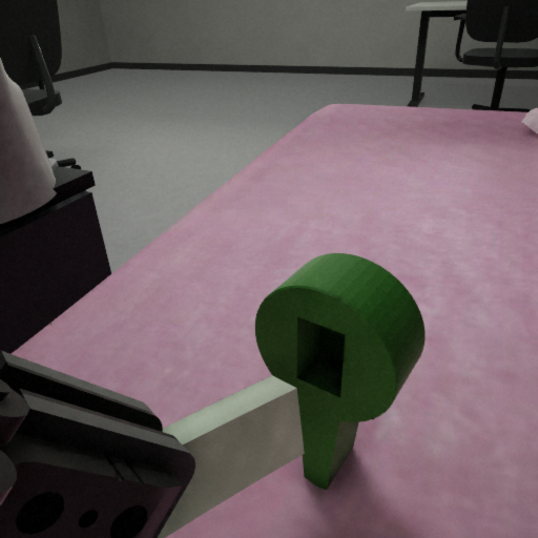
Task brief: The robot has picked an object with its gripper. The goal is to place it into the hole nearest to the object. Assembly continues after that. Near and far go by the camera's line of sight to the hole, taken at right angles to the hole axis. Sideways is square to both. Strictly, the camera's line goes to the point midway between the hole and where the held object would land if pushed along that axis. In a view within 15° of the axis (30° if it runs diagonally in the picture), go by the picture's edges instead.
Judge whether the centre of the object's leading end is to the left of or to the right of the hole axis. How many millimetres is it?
3 mm right
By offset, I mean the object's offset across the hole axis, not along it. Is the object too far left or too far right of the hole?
right
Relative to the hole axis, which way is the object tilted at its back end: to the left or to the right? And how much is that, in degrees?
17° left
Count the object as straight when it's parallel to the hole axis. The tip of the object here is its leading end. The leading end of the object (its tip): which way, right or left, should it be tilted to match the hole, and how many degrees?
Left, 17°
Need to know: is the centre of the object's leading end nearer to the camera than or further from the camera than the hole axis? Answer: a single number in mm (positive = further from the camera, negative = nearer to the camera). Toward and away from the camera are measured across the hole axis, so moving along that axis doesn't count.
0
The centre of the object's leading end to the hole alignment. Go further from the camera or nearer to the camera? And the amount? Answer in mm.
0 mm
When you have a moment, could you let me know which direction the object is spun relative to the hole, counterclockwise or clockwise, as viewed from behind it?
Counterclockwise
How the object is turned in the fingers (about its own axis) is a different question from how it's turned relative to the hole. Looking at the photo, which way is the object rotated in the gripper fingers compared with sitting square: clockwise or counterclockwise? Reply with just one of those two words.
counterclockwise
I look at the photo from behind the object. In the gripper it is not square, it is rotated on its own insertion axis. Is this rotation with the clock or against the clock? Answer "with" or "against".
against
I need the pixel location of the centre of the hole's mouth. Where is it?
[319, 357]
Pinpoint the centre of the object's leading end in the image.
[288, 414]
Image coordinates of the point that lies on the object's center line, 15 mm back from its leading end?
[241, 441]
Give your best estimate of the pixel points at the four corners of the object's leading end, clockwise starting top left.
[272, 375], [296, 388], [304, 453], [280, 437]
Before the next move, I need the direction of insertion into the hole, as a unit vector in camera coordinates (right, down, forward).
[0.57, -0.44, 0.70]
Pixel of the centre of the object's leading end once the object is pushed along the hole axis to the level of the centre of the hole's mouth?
[327, 366]
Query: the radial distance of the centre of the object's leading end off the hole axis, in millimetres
3
